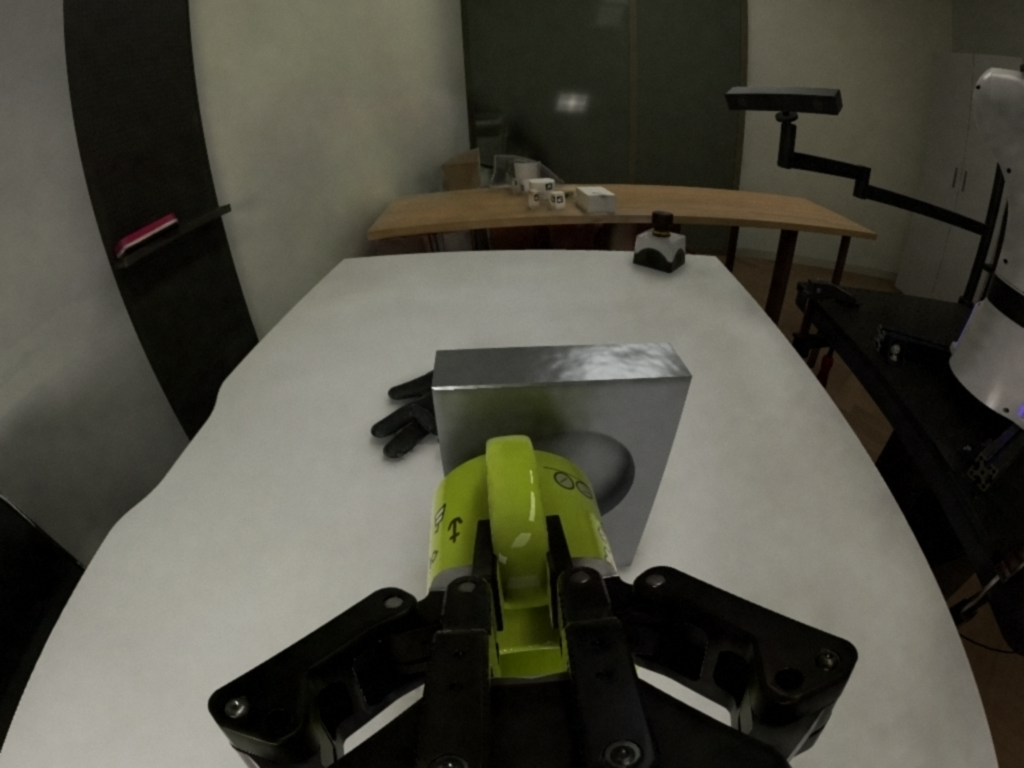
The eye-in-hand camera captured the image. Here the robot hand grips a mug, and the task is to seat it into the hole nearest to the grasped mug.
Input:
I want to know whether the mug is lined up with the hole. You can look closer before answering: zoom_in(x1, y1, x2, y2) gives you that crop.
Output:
zoom_in(320, 320, 720, 720)
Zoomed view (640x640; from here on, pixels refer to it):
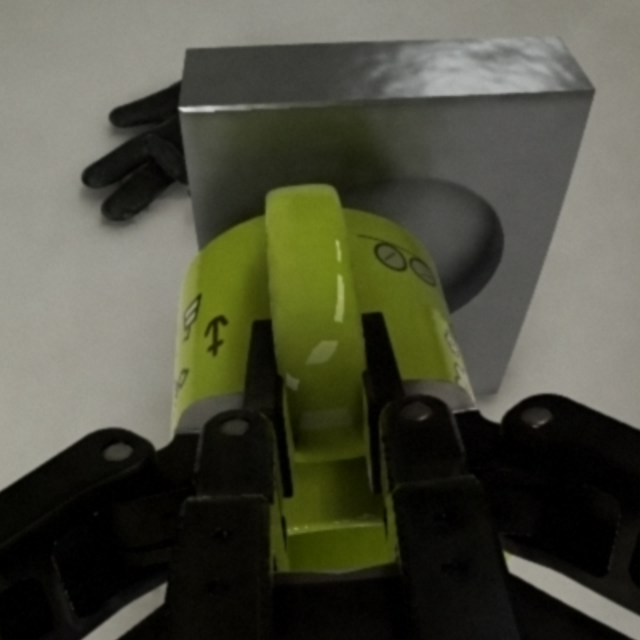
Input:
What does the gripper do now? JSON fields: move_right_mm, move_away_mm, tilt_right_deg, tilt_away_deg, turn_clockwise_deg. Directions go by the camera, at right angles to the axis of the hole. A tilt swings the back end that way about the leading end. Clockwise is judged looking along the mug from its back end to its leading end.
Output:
{"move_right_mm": 27.5, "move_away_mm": 10.7, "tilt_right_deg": -1, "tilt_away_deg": 1, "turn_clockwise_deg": 0}
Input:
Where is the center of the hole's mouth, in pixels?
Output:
(387, 265)
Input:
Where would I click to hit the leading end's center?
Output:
(309, 300)
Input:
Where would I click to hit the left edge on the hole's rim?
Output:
(267, 283)
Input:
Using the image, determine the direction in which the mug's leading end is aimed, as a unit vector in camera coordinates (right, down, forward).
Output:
[-0.08, -0.56, 0.83]
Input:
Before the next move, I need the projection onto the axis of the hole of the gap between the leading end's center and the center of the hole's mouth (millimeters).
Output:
18.8
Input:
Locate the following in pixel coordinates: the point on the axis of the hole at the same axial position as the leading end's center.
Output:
(395, 307)
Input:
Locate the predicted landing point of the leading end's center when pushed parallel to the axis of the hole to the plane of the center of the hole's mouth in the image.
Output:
(305, 257)
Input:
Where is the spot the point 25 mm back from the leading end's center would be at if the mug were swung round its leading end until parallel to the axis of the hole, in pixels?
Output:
(315, 364)
